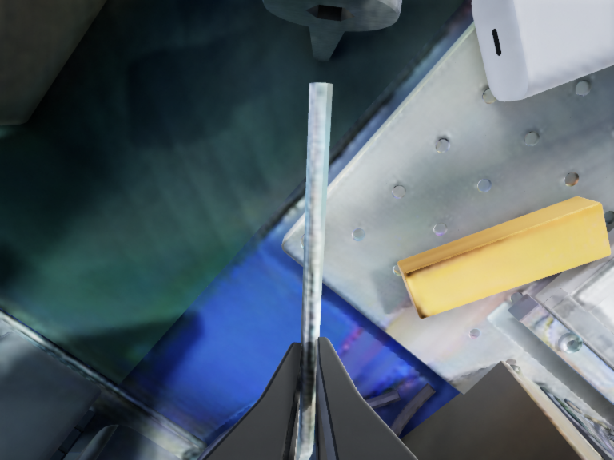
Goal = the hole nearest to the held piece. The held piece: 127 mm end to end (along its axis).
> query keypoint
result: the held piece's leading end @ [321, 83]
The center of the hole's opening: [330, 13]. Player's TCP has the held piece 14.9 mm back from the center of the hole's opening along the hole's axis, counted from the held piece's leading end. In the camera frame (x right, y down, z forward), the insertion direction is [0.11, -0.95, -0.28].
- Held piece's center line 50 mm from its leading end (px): [312, 272]
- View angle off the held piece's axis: 86°
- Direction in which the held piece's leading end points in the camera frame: [0.04, -0.95, -0.32]
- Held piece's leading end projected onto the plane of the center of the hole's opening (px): [329, 13]
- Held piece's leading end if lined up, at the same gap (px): [322, 83]
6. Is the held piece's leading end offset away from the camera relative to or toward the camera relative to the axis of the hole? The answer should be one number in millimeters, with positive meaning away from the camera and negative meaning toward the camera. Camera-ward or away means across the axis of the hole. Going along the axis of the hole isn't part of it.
0.4
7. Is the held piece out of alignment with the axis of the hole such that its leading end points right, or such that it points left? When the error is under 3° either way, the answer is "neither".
Left
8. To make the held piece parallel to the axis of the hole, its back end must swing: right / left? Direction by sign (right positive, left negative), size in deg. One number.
-4
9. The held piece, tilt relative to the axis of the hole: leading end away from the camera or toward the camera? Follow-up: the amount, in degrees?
Toward, 2°
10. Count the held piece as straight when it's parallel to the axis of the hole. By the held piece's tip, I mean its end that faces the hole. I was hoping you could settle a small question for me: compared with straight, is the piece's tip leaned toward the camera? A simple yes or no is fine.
Yes
